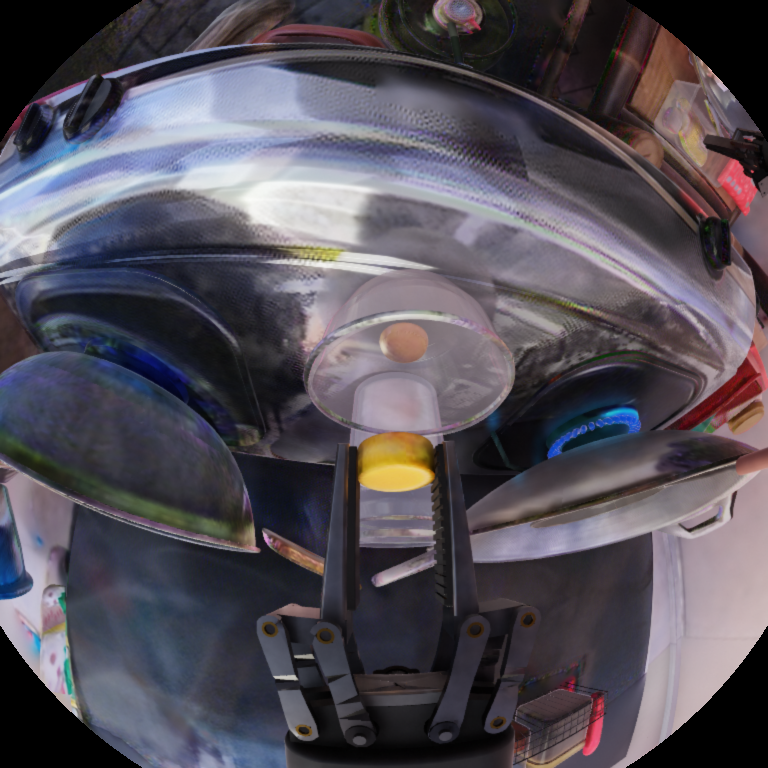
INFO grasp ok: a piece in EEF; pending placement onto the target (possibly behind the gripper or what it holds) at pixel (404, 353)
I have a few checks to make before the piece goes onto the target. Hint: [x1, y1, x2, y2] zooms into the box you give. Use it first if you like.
[260, 290, 500, 530]
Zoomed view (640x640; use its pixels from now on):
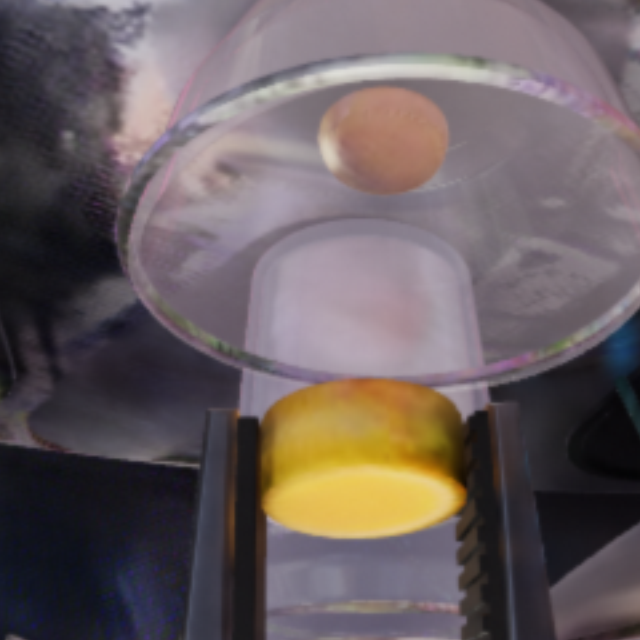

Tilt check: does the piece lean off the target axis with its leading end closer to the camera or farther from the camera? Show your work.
Leading end at (361, 424)
10 mm back along its center line: (361, 481)
If it were straight, that would be at (361, 484)
The difference has a component of 1.8 px closer to the camera
At about 2.01 px/mm, that's 1.8 / 2.01 = 0.9 mm
Its tail end leans asin(0.9 / 10) = 5° that way, so its leading end points farther from the camera
Answer: farther

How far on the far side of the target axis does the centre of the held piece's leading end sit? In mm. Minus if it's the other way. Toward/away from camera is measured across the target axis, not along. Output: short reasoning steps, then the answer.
Leading end at (361, 424), target at (386, 168)
Gap along the axis ≈ 46.4 mm
Pushed straight on, it lands at (359, 193)
Its miss has a component of 24.0 px farther from the camera
Scale that way ≈ 3.39 px/mm
Offset = 24.0 / 3.39 = 7.1 mm
Answer: +7.1

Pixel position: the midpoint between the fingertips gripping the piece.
(361, 440)

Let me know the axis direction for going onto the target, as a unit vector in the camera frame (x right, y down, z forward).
[0.01, -0.83, 0.56]

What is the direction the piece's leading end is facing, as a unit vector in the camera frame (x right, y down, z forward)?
[0.01, -0.77, 0.63]

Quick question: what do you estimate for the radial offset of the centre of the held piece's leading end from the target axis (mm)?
8.7
